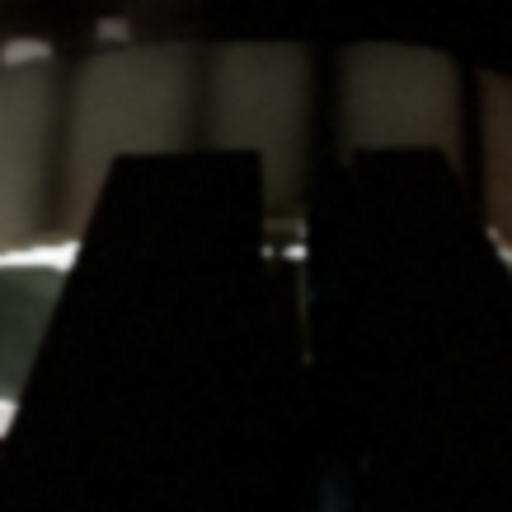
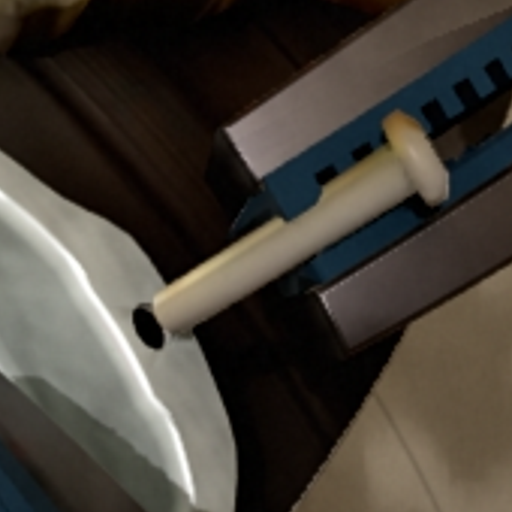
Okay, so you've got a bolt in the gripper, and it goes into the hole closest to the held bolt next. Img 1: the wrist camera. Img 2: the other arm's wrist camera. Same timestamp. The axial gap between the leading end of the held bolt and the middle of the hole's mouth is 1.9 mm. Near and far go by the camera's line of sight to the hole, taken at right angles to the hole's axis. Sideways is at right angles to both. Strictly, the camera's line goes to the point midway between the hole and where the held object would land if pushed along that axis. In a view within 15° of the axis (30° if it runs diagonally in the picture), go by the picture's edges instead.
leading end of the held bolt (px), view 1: (275, 264)
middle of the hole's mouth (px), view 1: (277, 240)
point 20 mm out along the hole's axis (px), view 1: (271, 496)
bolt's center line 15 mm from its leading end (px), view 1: (281, 431)
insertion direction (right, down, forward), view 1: [0.03, -0.98, 0.21]
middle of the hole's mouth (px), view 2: (152, 326)
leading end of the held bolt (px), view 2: (162, 317)
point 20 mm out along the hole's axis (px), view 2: (287, 227)
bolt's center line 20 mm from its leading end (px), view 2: (336, 209)
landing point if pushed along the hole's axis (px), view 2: (151, 325)
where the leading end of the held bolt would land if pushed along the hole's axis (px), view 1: (276, 240)
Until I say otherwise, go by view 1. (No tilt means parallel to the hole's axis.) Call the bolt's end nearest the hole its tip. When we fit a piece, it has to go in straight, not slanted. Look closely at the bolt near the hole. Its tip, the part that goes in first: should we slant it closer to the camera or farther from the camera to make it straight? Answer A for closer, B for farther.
A
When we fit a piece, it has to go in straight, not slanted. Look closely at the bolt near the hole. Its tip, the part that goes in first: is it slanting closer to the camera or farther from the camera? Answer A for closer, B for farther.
B
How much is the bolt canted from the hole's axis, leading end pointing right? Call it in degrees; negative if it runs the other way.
-3
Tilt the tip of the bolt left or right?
Right
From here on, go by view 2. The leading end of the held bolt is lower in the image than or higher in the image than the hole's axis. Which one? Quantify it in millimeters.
0 mm
